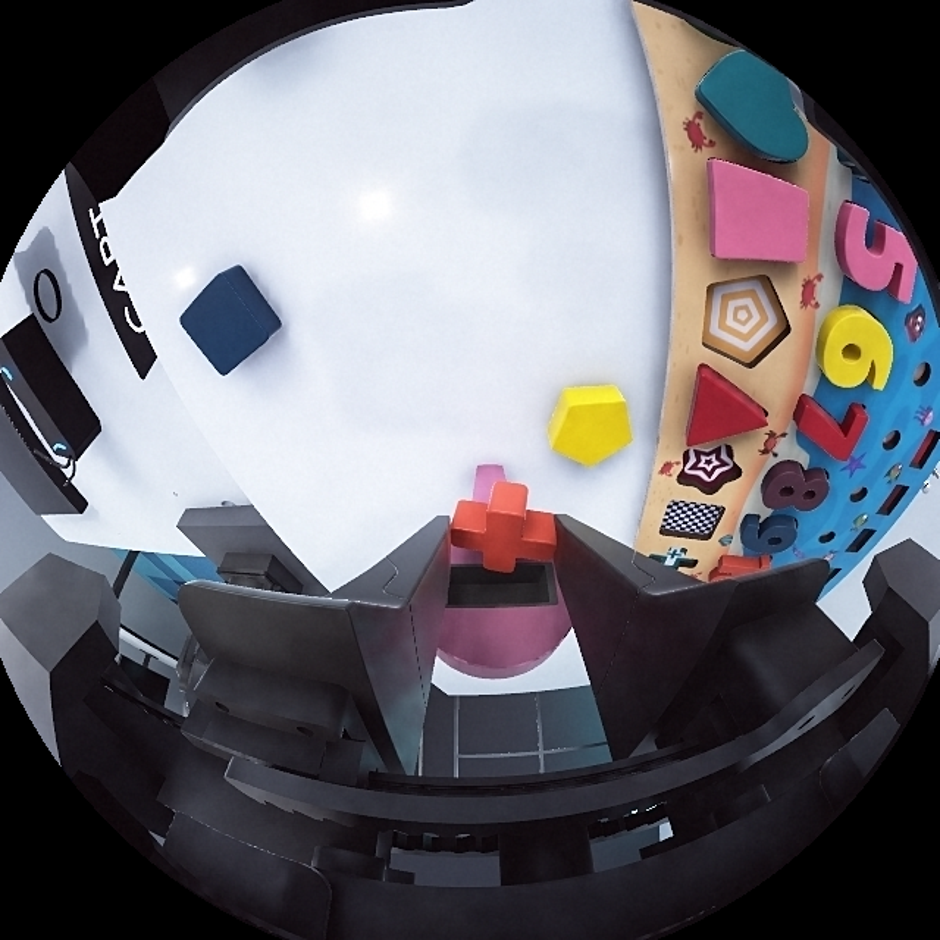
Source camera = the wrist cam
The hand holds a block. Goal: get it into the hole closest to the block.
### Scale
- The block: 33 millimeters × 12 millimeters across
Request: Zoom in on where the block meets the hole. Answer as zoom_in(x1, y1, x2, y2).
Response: zoom_in(410, 490, 600, 680)
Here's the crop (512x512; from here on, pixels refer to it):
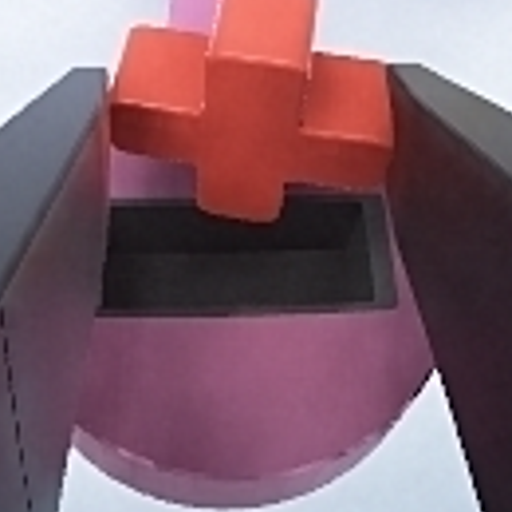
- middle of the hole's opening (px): [233, 254]
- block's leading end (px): [242, 180]
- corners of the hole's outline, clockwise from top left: [96, 205], [362, 201], [375, 301], [92, 308]
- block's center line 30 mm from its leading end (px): [263, 34]
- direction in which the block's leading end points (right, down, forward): [-0.01, 0.71, 0.70]
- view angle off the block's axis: 31 degrees
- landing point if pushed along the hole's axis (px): [240, 197]
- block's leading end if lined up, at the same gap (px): [235, 239]
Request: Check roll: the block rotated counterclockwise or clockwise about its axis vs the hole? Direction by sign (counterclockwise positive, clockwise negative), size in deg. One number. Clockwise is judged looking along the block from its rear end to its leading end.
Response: -12
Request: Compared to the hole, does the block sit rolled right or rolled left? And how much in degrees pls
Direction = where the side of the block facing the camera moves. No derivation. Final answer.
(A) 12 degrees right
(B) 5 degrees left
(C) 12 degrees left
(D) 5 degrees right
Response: C
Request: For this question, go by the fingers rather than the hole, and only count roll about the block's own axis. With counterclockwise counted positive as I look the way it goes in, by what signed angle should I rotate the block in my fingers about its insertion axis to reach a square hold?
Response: 12°
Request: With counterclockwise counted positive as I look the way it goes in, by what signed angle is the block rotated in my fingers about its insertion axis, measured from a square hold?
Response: -12°
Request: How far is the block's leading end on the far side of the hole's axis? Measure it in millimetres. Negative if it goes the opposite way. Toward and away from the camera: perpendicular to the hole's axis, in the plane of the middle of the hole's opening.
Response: +8.8
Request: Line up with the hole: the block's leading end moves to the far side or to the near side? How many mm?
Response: near side, 8.8 mm
